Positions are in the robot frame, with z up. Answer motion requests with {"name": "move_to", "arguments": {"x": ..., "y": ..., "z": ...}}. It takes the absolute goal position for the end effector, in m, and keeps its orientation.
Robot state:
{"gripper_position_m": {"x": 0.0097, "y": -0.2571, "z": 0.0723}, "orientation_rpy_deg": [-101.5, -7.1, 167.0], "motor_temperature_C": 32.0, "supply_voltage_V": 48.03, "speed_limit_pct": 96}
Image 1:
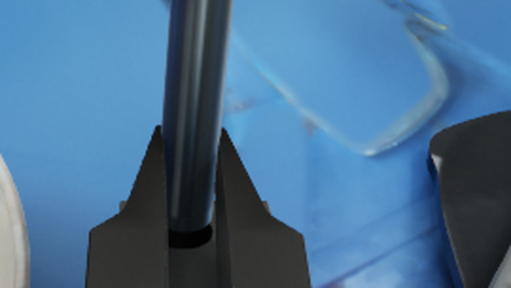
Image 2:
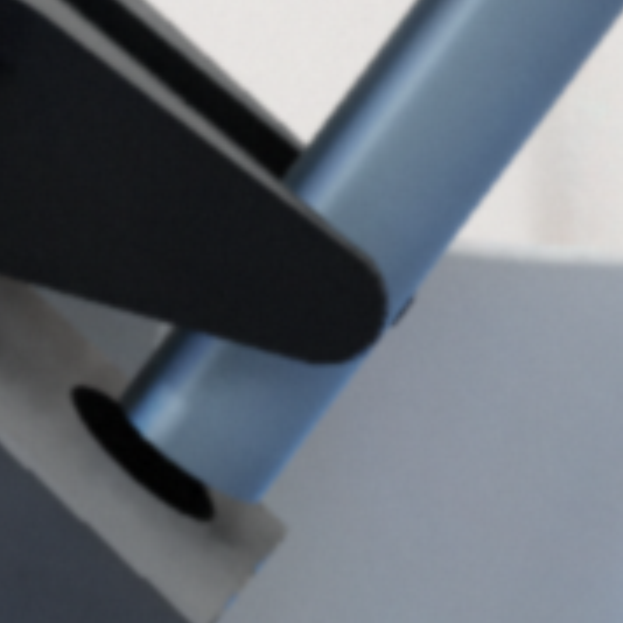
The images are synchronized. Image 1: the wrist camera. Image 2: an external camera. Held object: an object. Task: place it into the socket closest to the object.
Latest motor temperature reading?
32.0 C
